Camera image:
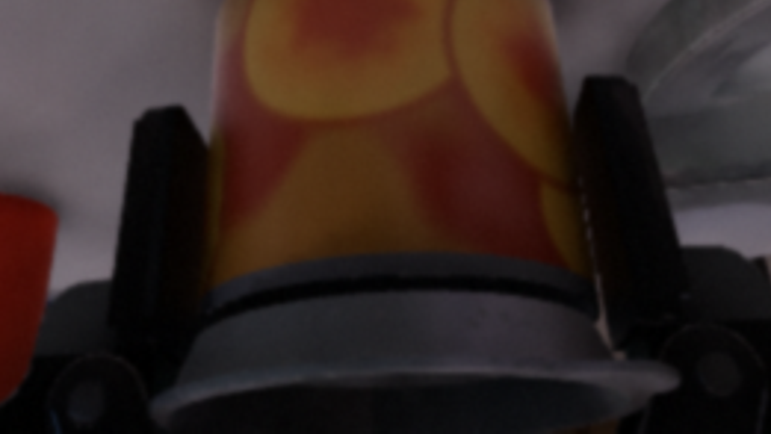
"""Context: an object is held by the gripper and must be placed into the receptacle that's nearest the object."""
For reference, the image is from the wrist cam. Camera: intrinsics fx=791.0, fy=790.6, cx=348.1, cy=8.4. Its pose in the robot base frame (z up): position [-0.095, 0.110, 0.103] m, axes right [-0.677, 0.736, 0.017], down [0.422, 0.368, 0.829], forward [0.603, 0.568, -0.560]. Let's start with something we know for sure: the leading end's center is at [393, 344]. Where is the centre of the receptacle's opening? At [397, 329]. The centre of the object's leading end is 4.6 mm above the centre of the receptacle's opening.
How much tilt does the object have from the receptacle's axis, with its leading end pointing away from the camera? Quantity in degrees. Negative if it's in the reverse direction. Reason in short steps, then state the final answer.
If it were straight, the object would be seen about 79° from end-on
It's seen about 78° from end-on
Its back end leans 79 - 78 = 1° towards the camera, so its leading end points away from the camera
Final answer: 1

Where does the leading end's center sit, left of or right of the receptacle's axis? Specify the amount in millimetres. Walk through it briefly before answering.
Leading end at [393, 344], receptacle at [397, 329]
Gap along the axis ≈ 4.6 mm
Pushed straight in, it lands at [392, 310]
Its miss has a component of 4.5 px left
Scale that way ≈ 6.6 px/mm
Offset = 4.5 / 6.6 = 0.7 mm
Final answer: 0.7 mm left

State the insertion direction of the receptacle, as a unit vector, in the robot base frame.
[0.00, 0.00, -1.00]

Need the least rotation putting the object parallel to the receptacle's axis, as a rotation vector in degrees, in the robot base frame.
[0, 1, 0]

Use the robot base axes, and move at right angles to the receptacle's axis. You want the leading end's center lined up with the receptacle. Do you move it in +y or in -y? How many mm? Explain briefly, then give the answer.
Move right ≈ 0.7 mm, along [-0.72, 0.69, 0.00]
Move away from the camera ≈ 12.0 mm, along [0.69, 0.72, 0.00]
y: 0.7 × 0.69 + 12.0 × 0.72 = 9.1 mm
Final answer: 9.1 mm +y

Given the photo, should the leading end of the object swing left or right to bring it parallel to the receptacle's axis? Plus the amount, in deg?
1 deg right

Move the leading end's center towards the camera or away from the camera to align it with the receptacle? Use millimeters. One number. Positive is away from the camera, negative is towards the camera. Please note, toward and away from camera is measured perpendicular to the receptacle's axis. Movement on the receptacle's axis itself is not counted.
12.0

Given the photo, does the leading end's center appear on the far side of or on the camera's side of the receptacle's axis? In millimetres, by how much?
12.0 mm to the camera's side

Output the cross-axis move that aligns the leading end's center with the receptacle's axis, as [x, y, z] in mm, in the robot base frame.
[7.9, 9.1, 0.0]
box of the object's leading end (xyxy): [190, 289, 598, 381]
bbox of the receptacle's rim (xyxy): [204, 275, 594, 364]
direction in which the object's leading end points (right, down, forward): [-0.03, -0.82, 0.57]
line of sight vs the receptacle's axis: 78 deg
